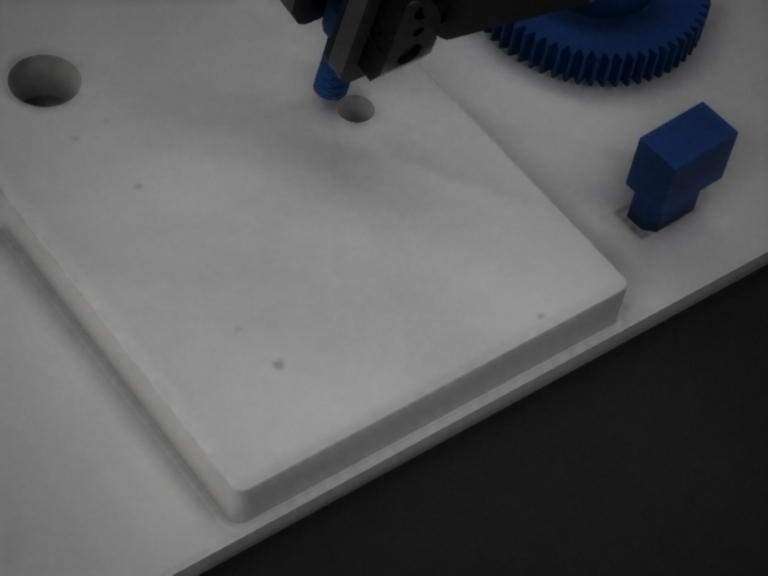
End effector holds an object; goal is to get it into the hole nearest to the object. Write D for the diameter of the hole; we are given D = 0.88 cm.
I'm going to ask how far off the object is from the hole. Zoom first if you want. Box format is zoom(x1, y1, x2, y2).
zoom(250, 0, 410, 160)
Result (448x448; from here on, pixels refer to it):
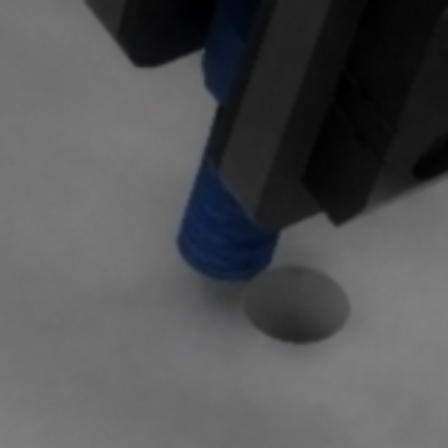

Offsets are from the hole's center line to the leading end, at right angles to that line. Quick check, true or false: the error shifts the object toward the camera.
False

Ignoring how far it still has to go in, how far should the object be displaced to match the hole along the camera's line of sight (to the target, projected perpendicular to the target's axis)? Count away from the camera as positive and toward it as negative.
-1.6 mm

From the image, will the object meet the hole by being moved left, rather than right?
No

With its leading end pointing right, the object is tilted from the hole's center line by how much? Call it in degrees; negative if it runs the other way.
-7

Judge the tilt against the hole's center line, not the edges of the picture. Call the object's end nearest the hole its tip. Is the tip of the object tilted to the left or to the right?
The tip is tilted to the left.

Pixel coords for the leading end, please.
x=224, y=246

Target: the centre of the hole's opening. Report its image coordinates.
x=295, y=302

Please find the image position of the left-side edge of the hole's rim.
x=243, y=295

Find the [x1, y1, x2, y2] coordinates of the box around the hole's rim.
[243, 264, 348, 341]

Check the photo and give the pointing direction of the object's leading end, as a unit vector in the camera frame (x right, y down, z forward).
[-0.23, 0.58, 0.78]

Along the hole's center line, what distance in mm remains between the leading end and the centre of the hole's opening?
3.8 mm

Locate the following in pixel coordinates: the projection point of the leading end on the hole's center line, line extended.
x=300, y=271

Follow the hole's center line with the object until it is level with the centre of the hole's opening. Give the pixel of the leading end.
x=220, y=277

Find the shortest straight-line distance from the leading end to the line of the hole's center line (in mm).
6.8 mm

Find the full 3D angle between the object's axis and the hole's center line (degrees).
7 degrees
